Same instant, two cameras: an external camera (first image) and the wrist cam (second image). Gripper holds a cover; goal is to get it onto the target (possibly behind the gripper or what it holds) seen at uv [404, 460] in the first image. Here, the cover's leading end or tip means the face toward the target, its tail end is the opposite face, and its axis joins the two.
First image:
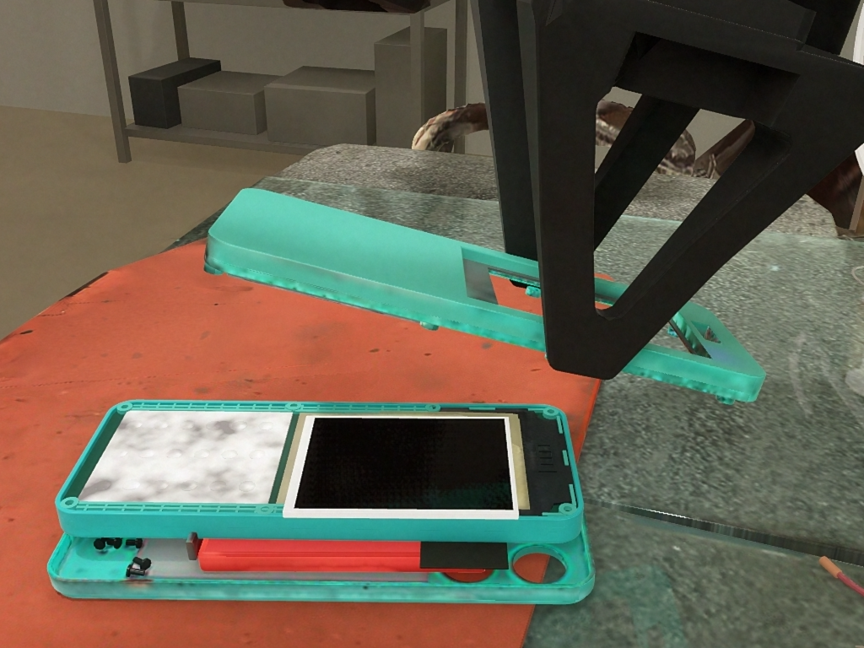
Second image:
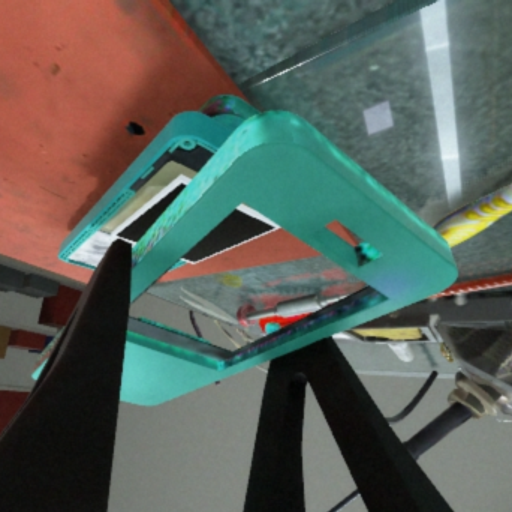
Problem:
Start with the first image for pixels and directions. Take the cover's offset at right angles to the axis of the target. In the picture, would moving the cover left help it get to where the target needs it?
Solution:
Yes

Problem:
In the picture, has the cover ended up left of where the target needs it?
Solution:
No

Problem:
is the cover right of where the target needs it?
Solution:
yes

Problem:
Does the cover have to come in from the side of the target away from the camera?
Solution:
Yes

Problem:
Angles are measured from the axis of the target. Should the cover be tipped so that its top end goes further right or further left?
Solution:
left

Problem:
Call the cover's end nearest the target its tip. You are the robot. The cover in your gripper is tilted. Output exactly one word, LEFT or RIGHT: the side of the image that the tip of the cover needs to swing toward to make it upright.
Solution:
RIGHT

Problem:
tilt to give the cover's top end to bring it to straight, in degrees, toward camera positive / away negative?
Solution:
+8°

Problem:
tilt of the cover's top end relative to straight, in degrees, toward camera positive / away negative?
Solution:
-8°
